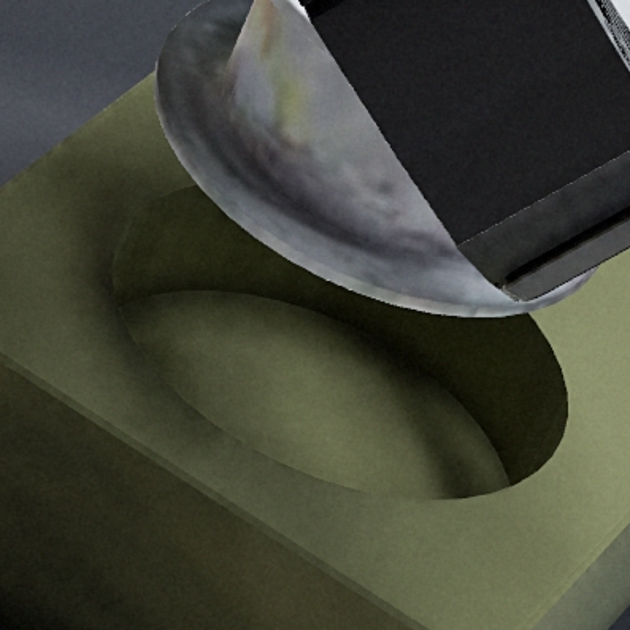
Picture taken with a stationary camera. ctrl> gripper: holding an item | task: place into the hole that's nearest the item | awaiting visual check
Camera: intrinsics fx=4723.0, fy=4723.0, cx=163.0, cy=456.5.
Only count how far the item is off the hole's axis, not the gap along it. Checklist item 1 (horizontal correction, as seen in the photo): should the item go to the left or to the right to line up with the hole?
Right
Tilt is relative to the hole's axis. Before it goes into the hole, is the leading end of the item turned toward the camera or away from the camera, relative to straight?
away
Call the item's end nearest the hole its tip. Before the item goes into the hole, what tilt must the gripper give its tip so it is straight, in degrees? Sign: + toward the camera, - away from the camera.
+3°
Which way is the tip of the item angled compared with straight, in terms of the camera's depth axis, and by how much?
Away from the camera, 3°
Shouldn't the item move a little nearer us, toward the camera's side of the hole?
Yes
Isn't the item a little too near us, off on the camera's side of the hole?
No
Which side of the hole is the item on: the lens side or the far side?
the far side
